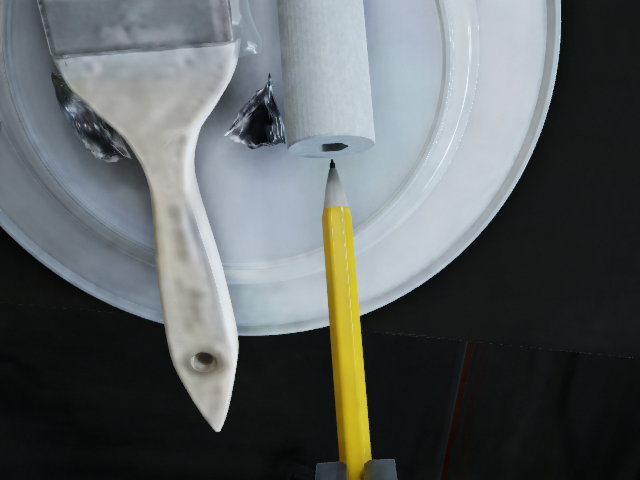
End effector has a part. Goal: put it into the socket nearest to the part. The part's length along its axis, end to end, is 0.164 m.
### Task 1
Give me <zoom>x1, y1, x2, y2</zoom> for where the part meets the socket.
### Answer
<zoom>210, 90, 380, 260</zoom>
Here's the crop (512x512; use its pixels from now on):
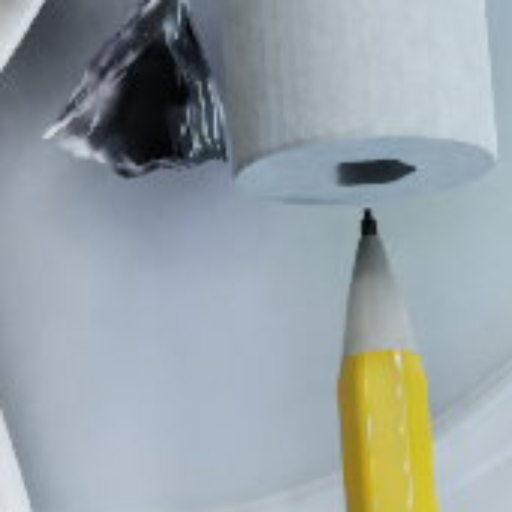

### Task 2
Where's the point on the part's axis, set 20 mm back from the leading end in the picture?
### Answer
(384, 436)

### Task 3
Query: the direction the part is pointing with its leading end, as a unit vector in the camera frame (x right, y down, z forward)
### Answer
[-0.07, -0.97, 0.23]

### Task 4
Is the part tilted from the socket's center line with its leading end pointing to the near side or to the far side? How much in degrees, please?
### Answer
Far side, 5°

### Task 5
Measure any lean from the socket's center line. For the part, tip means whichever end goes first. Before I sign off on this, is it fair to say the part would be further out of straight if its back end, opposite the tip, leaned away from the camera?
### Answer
No

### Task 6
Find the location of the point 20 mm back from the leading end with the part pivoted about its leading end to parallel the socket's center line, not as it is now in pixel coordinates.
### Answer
(385, 440)

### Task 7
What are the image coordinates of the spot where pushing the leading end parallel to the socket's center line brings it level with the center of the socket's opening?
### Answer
(366, 201)

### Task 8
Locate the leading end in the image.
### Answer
(367, 209)

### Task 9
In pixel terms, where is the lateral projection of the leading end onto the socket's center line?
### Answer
(366, 181)

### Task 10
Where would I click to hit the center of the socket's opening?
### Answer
(365, 173)

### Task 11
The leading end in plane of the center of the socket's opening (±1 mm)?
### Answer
Yes

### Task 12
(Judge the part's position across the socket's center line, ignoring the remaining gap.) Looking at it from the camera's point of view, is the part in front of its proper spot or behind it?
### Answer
behind

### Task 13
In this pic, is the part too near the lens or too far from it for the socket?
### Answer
Too far
